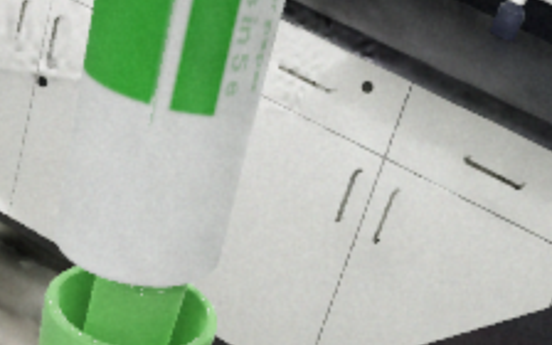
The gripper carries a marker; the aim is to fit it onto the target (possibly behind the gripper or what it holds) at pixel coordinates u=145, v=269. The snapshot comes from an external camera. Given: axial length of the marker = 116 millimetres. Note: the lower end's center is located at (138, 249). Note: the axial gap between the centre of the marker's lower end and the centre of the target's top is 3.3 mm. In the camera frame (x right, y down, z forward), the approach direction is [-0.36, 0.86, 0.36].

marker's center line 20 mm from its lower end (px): (175, 73)
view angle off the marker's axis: 62.4 degrees
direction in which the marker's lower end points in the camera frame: [-0.30, 0.89, 0.34]
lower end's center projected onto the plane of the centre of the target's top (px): (131, 274)
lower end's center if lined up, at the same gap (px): (152, 244)
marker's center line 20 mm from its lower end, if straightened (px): (185, 78)
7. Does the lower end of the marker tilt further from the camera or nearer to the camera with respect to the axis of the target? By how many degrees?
nearer, 2.2 degrees
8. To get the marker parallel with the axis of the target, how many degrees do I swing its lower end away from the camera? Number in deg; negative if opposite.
2.2
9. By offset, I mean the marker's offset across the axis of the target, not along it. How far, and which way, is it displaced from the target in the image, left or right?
1.2 mm left
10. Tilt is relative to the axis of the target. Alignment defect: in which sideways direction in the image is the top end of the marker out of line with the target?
Left
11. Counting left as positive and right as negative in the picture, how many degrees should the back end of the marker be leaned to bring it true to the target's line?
-2.9°
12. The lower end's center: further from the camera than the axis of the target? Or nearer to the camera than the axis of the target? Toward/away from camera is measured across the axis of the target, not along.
nearer
